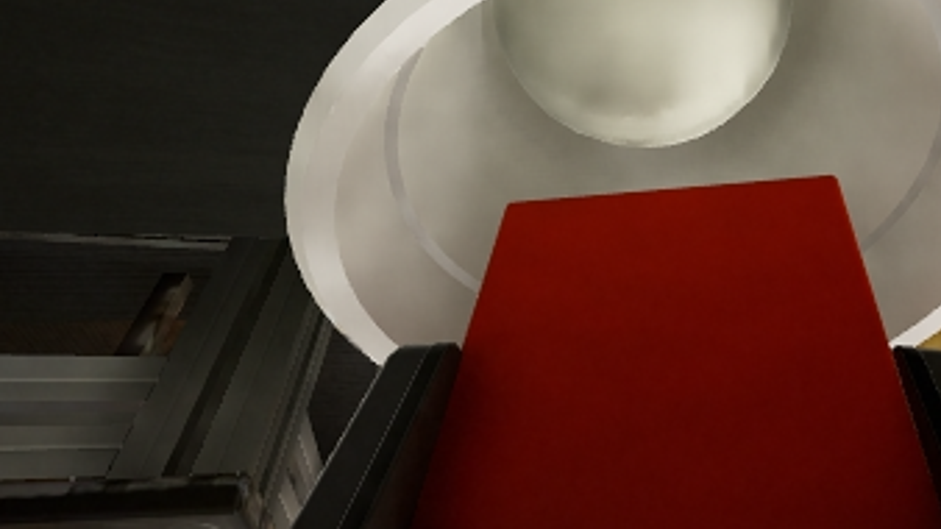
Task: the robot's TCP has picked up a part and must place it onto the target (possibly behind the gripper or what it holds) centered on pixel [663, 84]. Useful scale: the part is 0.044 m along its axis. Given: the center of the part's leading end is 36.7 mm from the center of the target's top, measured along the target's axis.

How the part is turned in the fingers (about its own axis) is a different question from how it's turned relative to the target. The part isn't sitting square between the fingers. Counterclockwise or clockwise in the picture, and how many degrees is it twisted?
Counterclockwise, 6°
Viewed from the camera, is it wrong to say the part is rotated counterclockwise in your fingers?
No
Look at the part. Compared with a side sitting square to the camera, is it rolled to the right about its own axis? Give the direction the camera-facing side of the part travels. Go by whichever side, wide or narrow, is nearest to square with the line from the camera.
No
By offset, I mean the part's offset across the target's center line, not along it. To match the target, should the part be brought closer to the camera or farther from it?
Closer
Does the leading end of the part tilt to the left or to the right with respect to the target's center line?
Right
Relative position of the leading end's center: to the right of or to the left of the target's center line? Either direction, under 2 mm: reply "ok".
Left
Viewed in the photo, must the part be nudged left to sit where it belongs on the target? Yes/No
No
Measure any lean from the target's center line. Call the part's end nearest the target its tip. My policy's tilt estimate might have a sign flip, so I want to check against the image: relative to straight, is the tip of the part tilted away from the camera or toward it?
The tip is tilted away from the camera.
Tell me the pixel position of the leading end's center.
(684, 288)
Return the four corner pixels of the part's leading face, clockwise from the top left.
(505, 199), (837, 170), (826, 359), (577, 371)
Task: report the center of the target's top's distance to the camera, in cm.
11.2 cm
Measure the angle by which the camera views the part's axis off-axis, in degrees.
53
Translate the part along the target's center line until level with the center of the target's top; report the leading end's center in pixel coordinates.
(653, 135)
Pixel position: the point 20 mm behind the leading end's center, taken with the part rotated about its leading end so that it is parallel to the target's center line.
(711, 420)
